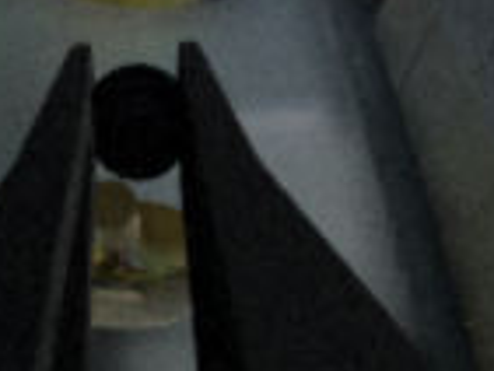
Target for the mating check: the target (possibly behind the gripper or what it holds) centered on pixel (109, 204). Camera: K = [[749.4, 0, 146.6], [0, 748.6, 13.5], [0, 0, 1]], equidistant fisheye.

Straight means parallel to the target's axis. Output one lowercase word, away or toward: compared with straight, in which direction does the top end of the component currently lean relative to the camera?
away
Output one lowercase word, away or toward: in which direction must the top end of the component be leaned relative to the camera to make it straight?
toward
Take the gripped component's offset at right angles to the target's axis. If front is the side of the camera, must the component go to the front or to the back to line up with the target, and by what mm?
To the back, 2.5 mm.
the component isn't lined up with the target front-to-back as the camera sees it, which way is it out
forward, toward the camera
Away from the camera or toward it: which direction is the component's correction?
Away from the camera.
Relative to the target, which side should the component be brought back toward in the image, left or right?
Left
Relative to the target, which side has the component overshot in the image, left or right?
Right
